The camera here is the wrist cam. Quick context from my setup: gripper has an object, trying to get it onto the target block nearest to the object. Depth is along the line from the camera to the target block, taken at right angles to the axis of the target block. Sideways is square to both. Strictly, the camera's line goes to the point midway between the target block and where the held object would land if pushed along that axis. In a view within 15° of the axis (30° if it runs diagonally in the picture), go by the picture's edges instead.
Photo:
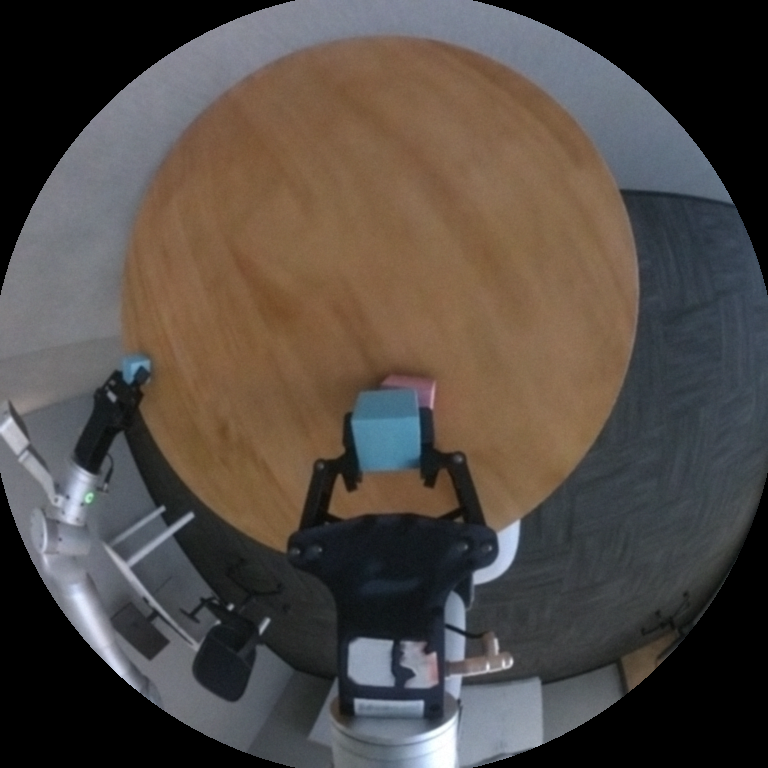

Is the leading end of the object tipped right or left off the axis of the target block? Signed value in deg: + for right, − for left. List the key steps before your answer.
Leading end at [389, 414]
20 mm back along its center line: [388, 434]
If it were straight, that would be at [380, 427]
The difference has a component of 10.0 px right
At about 2.04 px/mm, that's 10.0 / 2.04 = 4.9 mm
Its tail end leans asin(4.9 / 20) = 14° that way, so its leading end points left
Final answer: -14

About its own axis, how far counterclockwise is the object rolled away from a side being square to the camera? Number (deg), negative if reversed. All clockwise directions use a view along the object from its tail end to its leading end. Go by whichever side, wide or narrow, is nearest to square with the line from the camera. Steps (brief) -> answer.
Across its leading end, its midline runs from [362, 415] to [416, 412]
Square to the camera, that would run from [362, 412] to [416, 416]
So it's rolled about 8° counterclockwise
Final answer: 8

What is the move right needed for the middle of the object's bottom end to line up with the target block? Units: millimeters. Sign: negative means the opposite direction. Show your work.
Leading end at [389, 414], target block at [403, 412]
Gap along the axis ≈ 6.4 mm
Pushed straight on, it lands at [392, 410]
Its miss has a component of 11.0 px left
Scale that way ≈ 1.74 px/mm
Offset = 11.0 / 1.74 = 6.3 mm
Final answer: 6.3

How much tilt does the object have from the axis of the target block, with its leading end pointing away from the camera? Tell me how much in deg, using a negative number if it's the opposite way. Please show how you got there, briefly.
Leading end at [389, 414]
20 mm back along its center line: [388, 434]
If it were straight, that would be at [380, 427]
The difference has a component of 3.0 px away from the camera
At about 1.83 px/mm, that's 3.0 / 1.83 = 1.6 mm
Its tail end leans asin(1.6 / 20) = 5° that way, so its leading end points toward the camera
Final answer: -5

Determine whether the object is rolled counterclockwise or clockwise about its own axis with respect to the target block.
counterclockwise

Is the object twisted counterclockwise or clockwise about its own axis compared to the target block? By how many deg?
counterclockwise, 7 degrees
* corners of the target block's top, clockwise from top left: [379, 383], [433, 389], [427, 439], [377, 432]
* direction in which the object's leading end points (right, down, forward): [0.05, -0.40, 0.91]
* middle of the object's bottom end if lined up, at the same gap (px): [402, 415]
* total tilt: 15 degrees
